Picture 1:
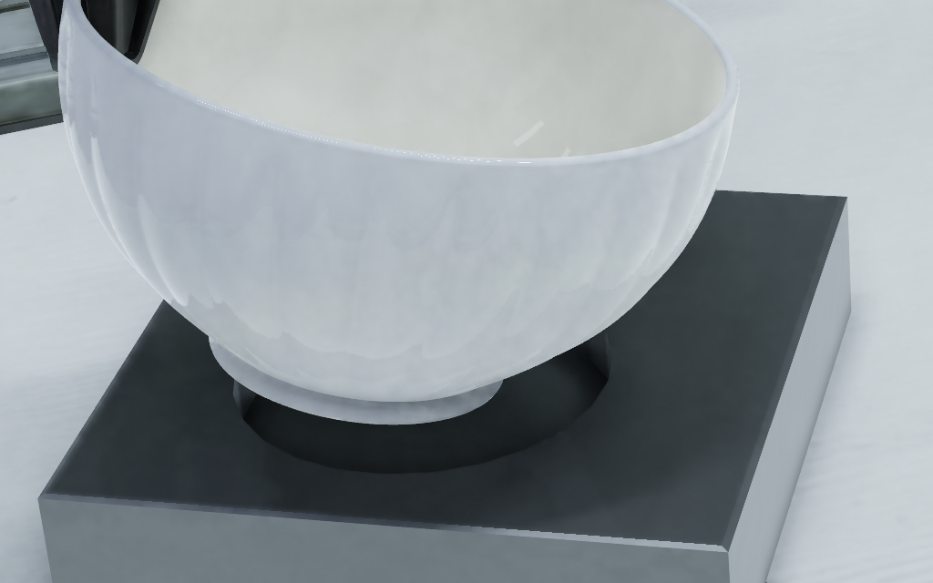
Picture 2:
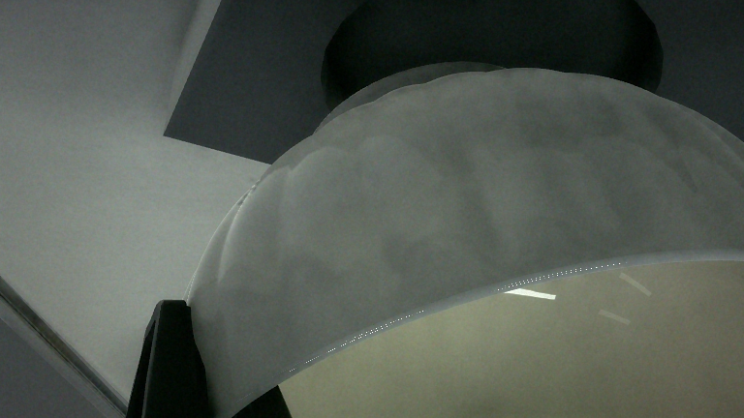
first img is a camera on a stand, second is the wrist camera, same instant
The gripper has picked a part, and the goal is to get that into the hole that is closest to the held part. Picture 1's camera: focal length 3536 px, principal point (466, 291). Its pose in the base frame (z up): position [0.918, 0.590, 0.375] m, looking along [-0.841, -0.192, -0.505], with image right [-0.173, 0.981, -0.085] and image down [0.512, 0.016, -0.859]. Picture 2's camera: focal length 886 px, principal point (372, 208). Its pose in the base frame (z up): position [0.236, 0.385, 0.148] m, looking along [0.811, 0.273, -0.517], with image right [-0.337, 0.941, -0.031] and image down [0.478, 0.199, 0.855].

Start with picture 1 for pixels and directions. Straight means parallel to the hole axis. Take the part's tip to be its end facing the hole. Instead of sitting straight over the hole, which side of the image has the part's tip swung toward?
Left
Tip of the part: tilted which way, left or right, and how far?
13° to the left
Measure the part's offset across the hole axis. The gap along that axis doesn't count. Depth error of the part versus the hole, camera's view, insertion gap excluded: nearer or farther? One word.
nearer
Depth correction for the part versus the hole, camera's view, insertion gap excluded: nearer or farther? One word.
farther
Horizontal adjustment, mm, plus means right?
12 mm
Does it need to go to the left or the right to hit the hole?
right
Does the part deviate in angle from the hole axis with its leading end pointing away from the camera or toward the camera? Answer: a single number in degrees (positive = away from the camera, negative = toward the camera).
-5
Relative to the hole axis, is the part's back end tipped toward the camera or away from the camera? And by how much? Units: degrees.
away, 5°
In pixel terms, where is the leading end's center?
(356, 355)
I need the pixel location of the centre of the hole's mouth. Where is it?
(422, 368)
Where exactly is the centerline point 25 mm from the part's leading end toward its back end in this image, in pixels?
(374, 232)
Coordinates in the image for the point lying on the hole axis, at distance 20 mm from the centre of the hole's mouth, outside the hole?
(412, 276)
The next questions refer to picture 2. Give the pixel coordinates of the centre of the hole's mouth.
(488, 85)
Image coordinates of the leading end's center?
(426, 150)
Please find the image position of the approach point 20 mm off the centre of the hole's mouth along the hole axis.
(492, 163)
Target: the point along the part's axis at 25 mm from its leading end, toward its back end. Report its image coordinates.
(456, 246)
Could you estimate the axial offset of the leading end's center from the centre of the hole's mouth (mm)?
11 mm
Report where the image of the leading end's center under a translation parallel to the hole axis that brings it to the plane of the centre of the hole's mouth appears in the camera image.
(426, 111)
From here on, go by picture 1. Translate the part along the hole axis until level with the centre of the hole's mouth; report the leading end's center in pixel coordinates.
(362, 404)
